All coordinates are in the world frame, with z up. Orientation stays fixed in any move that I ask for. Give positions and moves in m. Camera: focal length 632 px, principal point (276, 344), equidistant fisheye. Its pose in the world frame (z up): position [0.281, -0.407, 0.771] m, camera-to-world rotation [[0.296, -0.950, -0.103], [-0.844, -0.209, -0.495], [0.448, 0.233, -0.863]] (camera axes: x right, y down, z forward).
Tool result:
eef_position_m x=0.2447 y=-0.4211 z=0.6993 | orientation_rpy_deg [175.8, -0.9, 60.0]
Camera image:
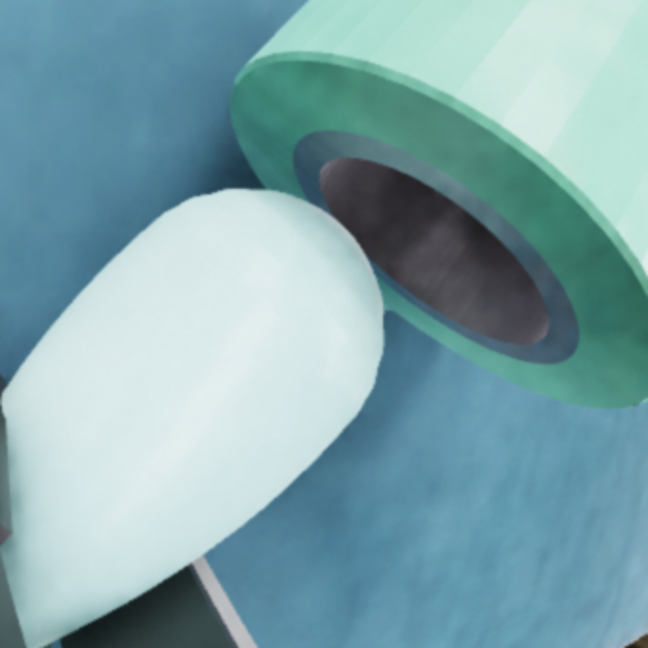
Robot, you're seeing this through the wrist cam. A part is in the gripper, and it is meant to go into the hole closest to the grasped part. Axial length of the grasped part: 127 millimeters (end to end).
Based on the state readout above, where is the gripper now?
x=0.2447 y=-0.4211 z=0.6993

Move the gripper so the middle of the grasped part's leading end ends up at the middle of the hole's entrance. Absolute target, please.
x=0.2452 y=-0.4310 z=0.7039

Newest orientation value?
[175.8, -0.9, 60.0]
